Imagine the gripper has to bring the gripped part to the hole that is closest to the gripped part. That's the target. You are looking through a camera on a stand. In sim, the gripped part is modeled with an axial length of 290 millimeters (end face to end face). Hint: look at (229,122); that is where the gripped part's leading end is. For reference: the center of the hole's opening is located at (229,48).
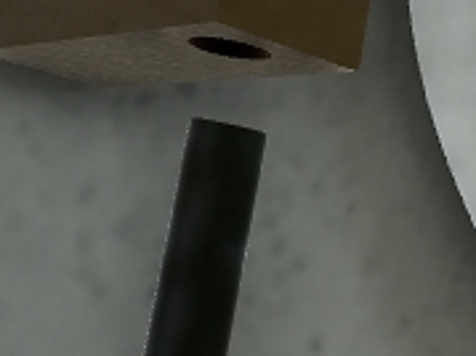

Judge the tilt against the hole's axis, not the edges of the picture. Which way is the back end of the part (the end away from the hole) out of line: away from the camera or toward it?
Away from the camera
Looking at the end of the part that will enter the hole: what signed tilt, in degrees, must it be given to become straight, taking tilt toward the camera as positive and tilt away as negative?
-8°
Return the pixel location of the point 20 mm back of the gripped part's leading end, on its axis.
(196,287)
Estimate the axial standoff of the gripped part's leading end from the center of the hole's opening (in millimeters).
10 mm
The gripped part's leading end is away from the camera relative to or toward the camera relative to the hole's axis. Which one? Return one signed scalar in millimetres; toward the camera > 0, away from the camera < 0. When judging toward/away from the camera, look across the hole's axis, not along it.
1
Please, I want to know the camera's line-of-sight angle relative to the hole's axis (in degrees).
78°
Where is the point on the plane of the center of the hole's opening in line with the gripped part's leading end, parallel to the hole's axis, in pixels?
(244,49)
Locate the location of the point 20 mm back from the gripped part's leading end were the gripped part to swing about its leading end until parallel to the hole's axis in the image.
(196,289)
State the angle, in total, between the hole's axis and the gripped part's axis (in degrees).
8°
